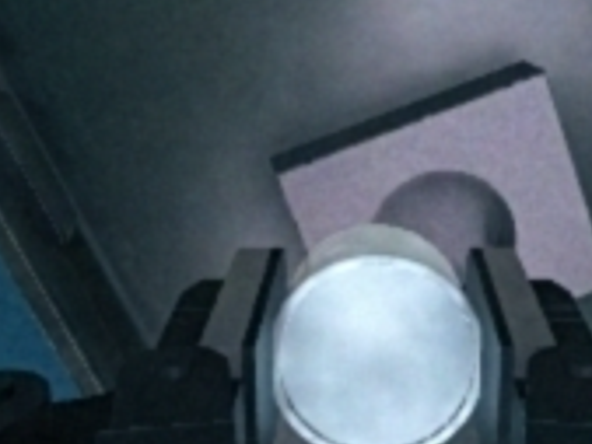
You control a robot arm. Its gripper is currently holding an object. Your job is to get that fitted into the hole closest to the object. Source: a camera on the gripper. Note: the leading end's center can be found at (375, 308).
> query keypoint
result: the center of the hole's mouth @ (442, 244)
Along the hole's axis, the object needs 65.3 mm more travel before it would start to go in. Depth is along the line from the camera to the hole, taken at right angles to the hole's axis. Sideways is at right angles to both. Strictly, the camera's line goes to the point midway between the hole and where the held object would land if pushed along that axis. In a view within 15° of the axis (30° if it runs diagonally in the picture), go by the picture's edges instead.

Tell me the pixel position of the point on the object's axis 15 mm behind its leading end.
(376, 340)
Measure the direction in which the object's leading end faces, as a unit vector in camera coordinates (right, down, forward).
[-0.02, -0.18, 0.98]
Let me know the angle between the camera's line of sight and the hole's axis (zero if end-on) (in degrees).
21
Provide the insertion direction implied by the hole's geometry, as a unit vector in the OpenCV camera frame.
[-0.16, -0.22, 0.96]
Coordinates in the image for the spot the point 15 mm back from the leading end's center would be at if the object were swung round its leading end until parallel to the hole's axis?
(390, 344)
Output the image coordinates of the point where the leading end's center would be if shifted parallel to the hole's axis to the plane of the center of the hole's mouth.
(329, 204)
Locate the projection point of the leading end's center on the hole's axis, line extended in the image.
(528, 359)
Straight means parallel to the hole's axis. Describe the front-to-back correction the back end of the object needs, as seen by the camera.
Leaning away from the camera
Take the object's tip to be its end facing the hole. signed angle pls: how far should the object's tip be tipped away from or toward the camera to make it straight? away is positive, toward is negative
-7°
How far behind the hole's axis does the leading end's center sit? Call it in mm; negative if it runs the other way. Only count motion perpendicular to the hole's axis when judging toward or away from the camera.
-21.7
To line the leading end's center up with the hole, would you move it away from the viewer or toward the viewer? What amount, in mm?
21.7 mm away
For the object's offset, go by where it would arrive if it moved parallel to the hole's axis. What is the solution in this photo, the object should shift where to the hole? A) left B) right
B
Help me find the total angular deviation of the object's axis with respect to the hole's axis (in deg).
9
